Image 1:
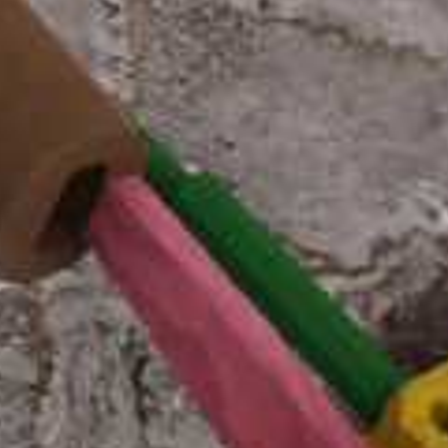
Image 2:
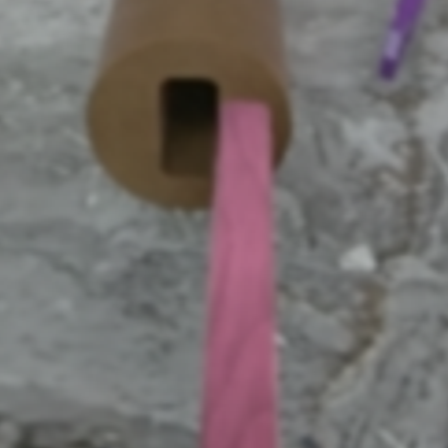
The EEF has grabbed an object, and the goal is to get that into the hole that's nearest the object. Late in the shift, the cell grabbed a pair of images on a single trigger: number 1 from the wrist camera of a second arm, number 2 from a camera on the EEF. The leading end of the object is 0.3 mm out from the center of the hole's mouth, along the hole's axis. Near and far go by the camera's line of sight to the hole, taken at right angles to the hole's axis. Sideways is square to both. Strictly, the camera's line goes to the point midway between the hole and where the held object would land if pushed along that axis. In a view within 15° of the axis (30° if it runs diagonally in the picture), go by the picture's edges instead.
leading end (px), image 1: [107, 202]
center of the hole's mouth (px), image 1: [70, 209]
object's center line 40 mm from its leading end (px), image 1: [265, 410]
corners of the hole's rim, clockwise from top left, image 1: [72, 170], [112, 160], [69, 246], [29, 256]
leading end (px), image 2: [243, 133]
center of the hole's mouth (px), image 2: [188, 129]
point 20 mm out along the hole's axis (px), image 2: [182, 228]
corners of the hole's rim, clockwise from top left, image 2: [158, 77], [219, 78], [217, 177], [160, 176]
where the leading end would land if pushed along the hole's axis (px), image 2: [243, 131]
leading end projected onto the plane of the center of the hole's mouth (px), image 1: [106, 201]

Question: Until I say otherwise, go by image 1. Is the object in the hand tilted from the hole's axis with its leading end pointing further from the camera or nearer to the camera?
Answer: further

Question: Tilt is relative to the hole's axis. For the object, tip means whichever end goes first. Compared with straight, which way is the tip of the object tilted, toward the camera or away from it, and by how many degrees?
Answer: Away from the camera, 1.7°

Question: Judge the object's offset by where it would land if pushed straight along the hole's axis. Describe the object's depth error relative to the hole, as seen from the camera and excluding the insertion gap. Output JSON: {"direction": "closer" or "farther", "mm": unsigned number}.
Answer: {"direction": "farther", "mm": 5}

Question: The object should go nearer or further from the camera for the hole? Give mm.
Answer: Nearer, 5 mm.

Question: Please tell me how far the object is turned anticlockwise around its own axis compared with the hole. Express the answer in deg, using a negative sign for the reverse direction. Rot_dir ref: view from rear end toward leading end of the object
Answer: -2.2

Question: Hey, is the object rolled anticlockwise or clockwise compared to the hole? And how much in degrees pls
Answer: clockwise, 2.2 deg

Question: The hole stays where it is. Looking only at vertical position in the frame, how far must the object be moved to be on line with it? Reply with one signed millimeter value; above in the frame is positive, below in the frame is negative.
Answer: -4 mm
